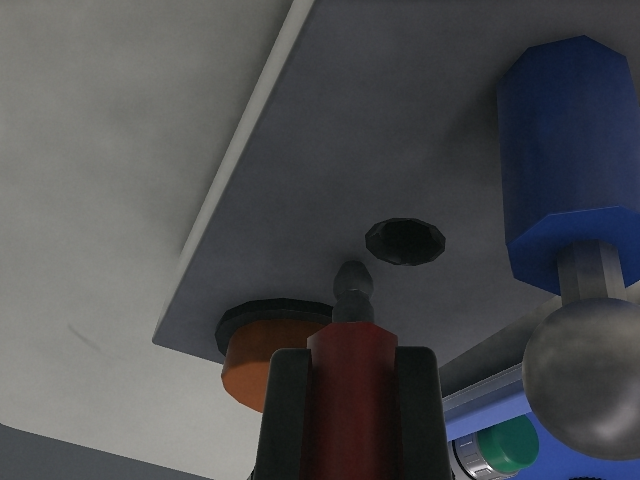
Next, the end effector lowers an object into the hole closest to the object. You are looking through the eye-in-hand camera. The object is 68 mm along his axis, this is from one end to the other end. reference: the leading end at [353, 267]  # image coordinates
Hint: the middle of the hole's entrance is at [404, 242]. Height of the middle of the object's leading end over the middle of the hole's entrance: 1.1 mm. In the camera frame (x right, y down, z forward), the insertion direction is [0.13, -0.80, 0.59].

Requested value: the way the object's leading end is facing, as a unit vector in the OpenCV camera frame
[0.04, -0.76, 0.65]
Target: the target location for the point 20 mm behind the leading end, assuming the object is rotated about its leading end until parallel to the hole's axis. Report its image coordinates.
[342, 357]
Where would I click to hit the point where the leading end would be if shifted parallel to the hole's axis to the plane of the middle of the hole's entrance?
[353, 262]
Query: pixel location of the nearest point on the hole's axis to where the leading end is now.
[404, 247]
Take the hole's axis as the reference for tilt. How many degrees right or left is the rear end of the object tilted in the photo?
6° right.
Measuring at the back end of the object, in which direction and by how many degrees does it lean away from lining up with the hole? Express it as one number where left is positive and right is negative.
-6°
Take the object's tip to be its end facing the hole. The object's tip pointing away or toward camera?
away
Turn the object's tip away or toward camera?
toward
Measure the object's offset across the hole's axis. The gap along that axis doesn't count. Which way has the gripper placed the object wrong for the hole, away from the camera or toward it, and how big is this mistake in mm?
Away from the camera, 8 mm.
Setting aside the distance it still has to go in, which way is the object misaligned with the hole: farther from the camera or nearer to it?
Farther
